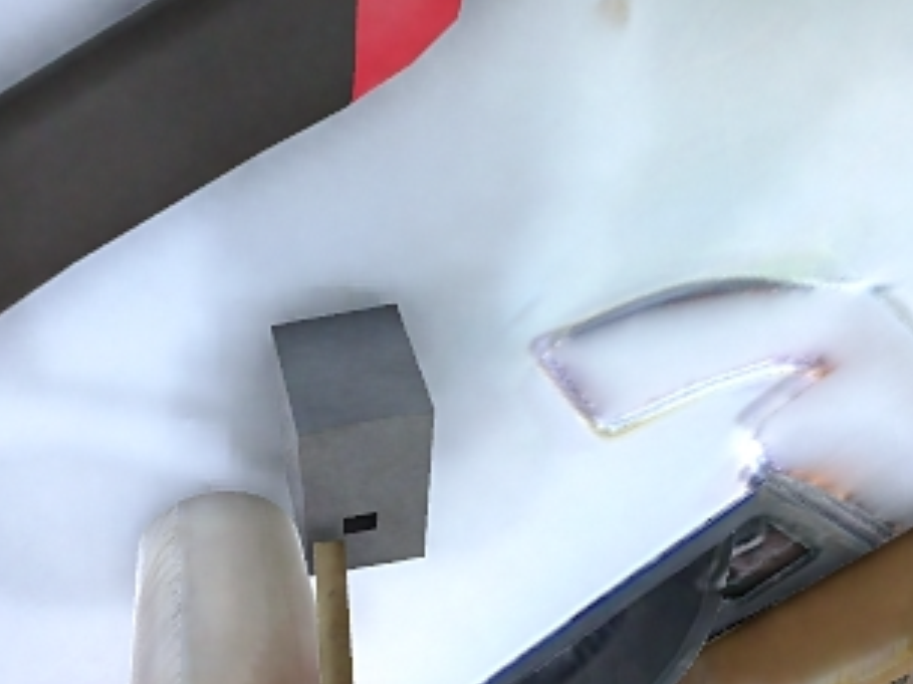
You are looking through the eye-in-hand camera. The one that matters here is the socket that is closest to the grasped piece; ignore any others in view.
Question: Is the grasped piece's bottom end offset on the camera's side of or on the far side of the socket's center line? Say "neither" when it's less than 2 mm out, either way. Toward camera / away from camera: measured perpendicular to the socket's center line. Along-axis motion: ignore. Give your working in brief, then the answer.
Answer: Leading end at [329, 548], socket at [360, 523]
Gap along the axis ≈ 5.1 mm
Pushed straight in, it lands at [326, 534]
Its miss has a component of 1.7 px away from the camera
Scale that way ≈ 2.32 px/mm
Offset = 1.7 / 2.32 = 0.7 mm
Answer: neither
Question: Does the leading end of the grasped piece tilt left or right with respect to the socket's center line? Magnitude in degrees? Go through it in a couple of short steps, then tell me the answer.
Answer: Leading end at [329, 548]
30 mm back along its center line: [334, 634]
If it were straight, that would be at [350, 632]
The difference has a component of 15.8 px left
At about 3.78 px/mm, that's 15.8 / 3.78 = 4.2 mm
Its rear end leans asin(4.2 / 30) = 8° that way, so its leading end points right
Answer: Right, 8°
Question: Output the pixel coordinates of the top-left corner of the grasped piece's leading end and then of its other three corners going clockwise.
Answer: [313, 542], [344, 540], [344, 554], [314, 555]
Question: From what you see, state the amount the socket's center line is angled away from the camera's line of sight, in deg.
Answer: 49°
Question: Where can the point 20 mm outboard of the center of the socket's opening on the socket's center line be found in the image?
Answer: [374, 577]
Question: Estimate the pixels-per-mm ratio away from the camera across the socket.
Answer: 2.3
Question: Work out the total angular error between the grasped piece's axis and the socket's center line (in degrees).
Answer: 8°
